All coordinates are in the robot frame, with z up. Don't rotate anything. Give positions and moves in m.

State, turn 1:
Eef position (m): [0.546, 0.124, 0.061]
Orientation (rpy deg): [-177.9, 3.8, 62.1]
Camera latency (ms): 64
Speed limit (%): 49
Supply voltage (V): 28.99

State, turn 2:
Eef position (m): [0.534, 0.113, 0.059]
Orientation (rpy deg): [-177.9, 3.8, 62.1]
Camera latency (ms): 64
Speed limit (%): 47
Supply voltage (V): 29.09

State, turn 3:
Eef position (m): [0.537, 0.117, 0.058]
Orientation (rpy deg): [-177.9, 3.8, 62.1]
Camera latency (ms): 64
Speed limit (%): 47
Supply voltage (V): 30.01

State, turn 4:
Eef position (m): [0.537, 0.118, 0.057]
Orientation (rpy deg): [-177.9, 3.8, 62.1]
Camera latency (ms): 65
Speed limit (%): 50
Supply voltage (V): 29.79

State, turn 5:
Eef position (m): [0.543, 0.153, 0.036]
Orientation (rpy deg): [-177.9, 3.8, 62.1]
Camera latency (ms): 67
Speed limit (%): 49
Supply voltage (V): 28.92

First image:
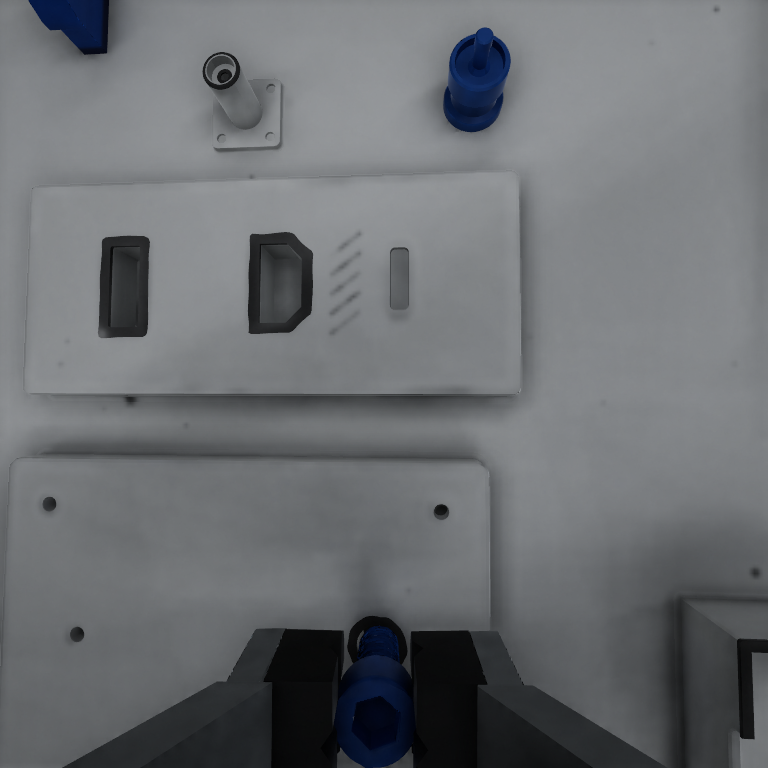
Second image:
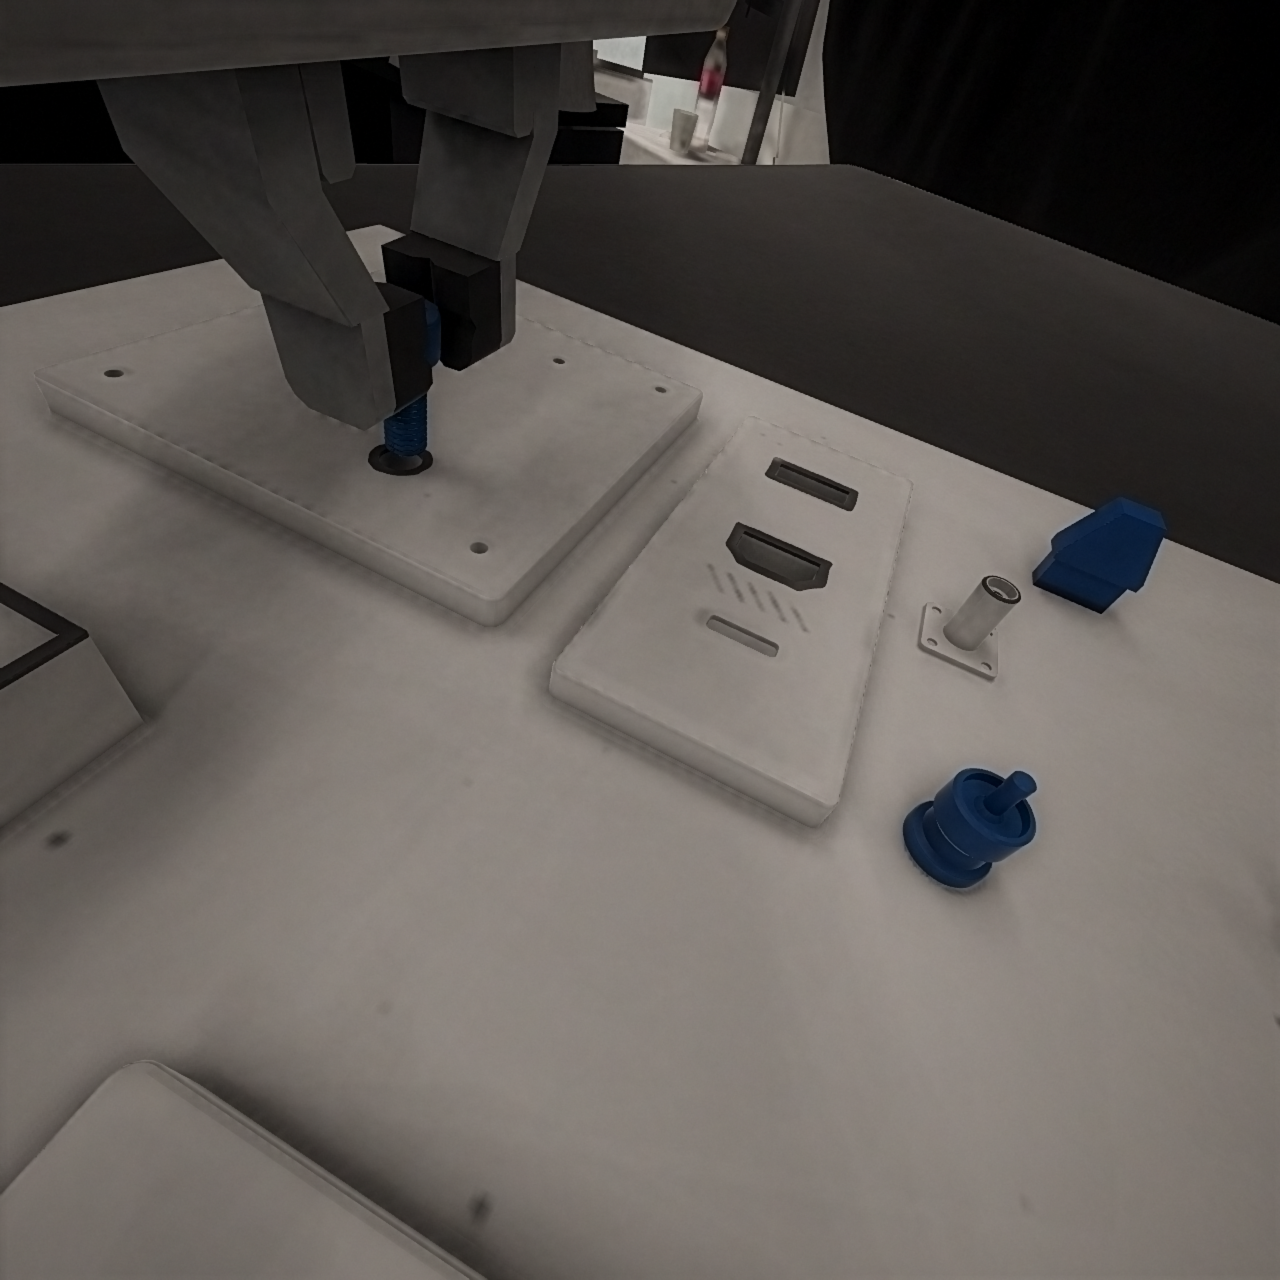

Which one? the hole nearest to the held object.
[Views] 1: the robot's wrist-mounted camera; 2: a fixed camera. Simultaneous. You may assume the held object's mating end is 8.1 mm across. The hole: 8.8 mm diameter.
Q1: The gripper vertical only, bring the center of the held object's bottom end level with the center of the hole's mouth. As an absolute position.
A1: [0.543, 0.153, 0.032]
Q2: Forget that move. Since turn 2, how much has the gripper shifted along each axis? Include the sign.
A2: [0.009, 0.040, -0.023]
